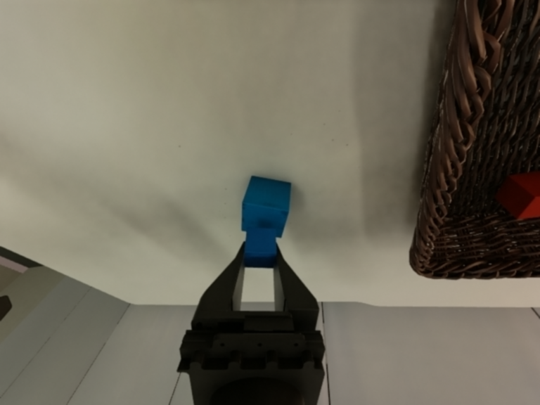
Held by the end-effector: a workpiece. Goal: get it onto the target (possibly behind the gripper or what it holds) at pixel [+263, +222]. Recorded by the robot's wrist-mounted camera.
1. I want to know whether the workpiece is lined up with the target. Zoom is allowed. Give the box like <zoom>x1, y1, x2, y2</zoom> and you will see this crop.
<zoom>200, 180, 300, 280</zoom>
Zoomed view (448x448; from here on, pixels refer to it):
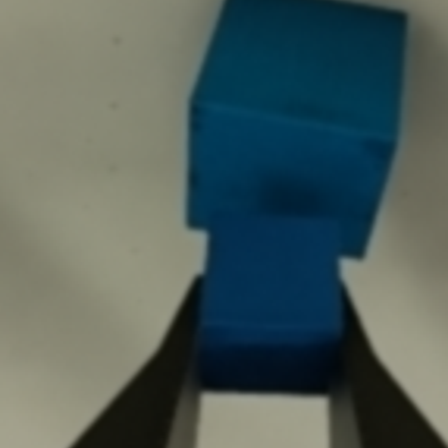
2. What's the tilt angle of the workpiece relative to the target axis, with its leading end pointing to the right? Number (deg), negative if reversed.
-8.0
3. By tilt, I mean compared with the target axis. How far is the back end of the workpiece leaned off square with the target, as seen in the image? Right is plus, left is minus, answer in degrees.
8.0°
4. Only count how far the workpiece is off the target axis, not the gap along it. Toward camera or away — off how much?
2.0 mm away from the camera.
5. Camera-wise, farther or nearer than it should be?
Farther
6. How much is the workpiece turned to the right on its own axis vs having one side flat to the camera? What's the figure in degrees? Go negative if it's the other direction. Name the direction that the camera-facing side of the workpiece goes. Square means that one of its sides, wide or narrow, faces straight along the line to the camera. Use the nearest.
2.4
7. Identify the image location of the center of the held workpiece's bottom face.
(270, 252)
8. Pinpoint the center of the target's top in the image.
(283, 189)
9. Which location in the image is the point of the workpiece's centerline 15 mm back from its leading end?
(268, 307)
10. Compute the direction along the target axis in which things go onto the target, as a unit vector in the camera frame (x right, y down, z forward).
[0.13, -0.68, 0.72]
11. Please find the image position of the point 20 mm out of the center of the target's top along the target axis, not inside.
(269, 254)
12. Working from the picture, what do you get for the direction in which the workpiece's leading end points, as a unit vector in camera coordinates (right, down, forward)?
[-0.01, -0.69, 0.72]
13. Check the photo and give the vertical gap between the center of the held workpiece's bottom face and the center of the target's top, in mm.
18.1
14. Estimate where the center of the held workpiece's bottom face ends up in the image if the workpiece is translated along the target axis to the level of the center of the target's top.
(282, 194)
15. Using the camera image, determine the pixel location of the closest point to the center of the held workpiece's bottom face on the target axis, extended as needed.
(271, 247)
